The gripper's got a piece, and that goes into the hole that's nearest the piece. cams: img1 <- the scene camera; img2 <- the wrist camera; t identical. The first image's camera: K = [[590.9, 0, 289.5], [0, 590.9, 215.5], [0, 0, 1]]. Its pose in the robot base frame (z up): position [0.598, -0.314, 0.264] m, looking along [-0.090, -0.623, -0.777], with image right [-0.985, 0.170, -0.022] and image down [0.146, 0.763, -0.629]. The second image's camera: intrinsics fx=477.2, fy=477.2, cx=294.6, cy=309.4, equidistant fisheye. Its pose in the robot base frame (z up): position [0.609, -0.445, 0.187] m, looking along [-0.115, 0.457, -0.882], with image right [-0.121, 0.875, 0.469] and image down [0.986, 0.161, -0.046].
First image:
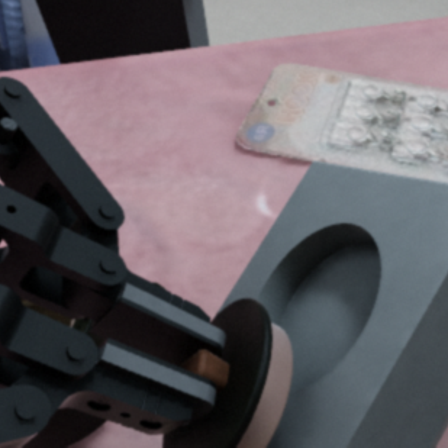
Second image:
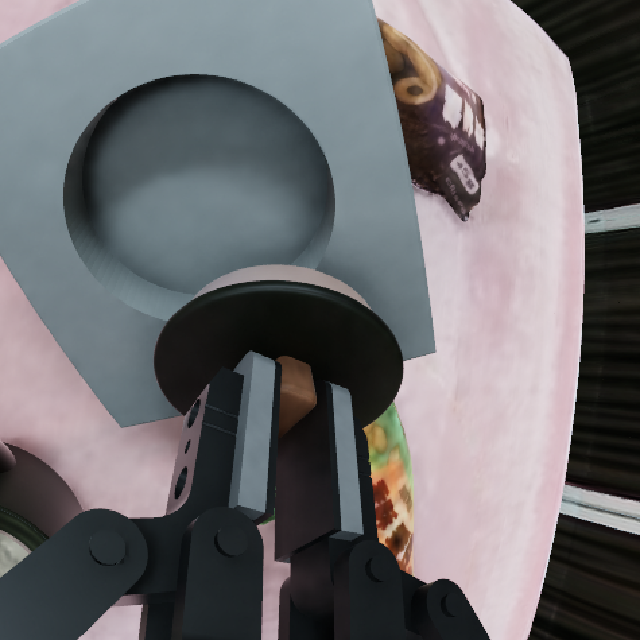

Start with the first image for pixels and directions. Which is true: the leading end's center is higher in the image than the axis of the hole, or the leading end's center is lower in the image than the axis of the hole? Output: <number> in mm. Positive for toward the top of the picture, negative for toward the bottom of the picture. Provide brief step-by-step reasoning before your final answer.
Leading end at (246, 399), hole at (308, 302)
Gap along the axis ≈ 7.0 mm
Pushed straight in, it lands at (262, 407)
Its miss has a component of 113.5 px toward the bottom of the picture
Scale that way ≈ 2.97 px/mm
Offset = 113.5 / 2.97 = 38.2 mm
=> -38.2
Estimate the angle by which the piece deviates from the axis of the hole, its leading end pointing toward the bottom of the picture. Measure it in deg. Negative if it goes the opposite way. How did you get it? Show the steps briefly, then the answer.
Leading end at (246, 399)
10 mm back along its center line: (220, 388)
If it were straight, that would be at (223, 387)
The difference has a component of 2.4 px toward the bottom of the picture
At about 3.25 px/mm, that's 2.4 / 3.25 = 0.7 mm
Its tail end leans asin(0.7 / 10) = 4° that way, so its leading end points toward the top of the picture
=> -4
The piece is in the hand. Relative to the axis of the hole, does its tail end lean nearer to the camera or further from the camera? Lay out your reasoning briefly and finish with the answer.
Leading end at (246, 399)
10 mm back along its center line: (220, 388)
If it were straight, that would be at (223, 387)
The difference has a component of 1.9 px further from the camera
At about 1.67 px/mm, that's 1.9 / 1.67 = 1.1 mm
Its tail end leans asin(1.1 / 10) = 6° that way, so its leading end points nearer to the camera
=> further
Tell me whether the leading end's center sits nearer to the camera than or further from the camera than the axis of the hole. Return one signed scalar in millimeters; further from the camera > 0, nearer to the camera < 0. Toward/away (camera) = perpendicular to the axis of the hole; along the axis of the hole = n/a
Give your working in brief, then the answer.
The first image: leading end at (246, 399), hole at (308, 302)
The second image: leading end at (279, 342), hole at (195, 214)
Let g be the gap along the axis, d the offset away from the first image's camera, and s the offset downward in the first image
s ≈ 38.2 mm
In the first image it looks 0.3 mm out along the axis: 0.82 g + 0.57 d - 0.06 s = 0.3
In the second image it looks 29.2 mm across the axis (right is positive): -0.76 d + 0.65 s = 29.2
Solving: g = 7.2 mm, d = -5.7 mm
=> -5.7
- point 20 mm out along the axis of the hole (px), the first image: (267, 276)
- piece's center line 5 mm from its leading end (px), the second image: (278, 356)
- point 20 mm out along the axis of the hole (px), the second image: (183, 256)
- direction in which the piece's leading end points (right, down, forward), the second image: [0.02, -0.68, 0.74]
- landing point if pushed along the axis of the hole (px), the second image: (278, 325)
